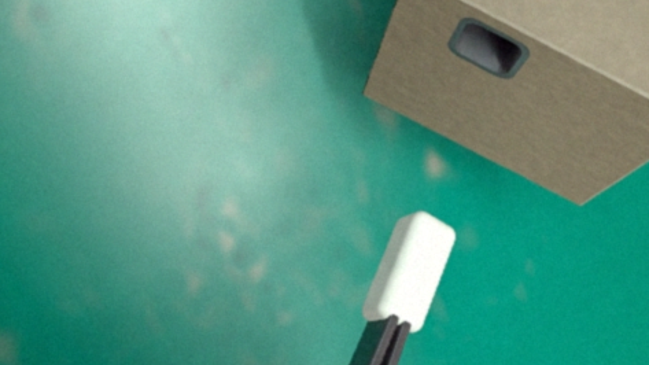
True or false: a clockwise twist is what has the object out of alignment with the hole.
True
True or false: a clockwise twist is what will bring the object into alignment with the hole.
False
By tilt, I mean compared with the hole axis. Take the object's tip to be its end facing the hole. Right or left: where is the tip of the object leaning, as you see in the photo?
left
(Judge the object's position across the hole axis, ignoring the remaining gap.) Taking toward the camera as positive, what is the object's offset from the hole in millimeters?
-4.0 mm
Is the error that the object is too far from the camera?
Yes
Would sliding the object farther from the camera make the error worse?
Yes
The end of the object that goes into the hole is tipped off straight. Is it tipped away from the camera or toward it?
away
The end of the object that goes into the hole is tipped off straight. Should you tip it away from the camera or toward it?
toward
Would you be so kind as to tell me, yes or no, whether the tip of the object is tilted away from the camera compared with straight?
Yes
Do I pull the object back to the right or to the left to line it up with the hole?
left
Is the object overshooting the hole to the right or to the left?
right
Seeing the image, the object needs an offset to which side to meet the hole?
The left
